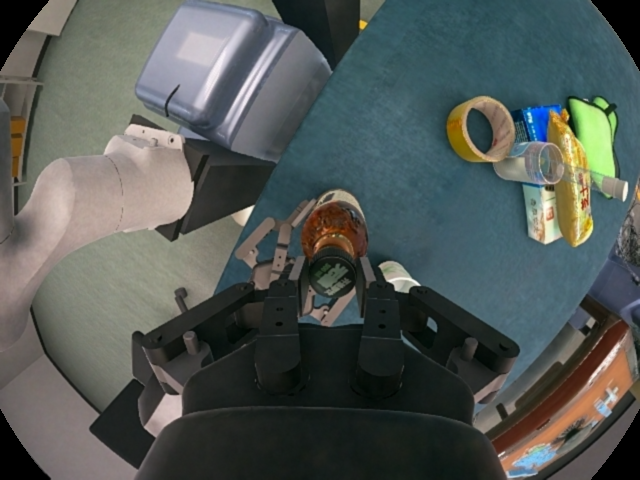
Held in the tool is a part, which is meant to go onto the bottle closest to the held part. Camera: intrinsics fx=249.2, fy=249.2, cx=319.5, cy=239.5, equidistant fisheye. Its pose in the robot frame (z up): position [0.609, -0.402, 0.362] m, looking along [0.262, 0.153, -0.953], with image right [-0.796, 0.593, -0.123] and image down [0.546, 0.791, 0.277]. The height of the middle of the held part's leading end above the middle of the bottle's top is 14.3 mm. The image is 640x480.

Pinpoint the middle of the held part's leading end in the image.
(332, 267)

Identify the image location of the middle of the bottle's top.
(331, 259)

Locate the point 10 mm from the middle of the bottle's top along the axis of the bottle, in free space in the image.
(330, 264)

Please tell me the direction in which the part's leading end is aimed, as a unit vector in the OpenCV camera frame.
[0.06, -0.29, 0.95]

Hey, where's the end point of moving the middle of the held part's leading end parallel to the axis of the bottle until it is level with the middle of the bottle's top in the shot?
(333, 260)

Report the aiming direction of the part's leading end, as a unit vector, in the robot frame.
[0.04, -0.05, -1.00]

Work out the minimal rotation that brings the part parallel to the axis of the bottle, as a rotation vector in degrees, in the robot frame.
[3, 2, 0]

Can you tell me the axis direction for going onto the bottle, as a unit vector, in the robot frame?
[0.00, 0.00, -1.00]

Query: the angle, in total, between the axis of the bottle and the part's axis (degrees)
4
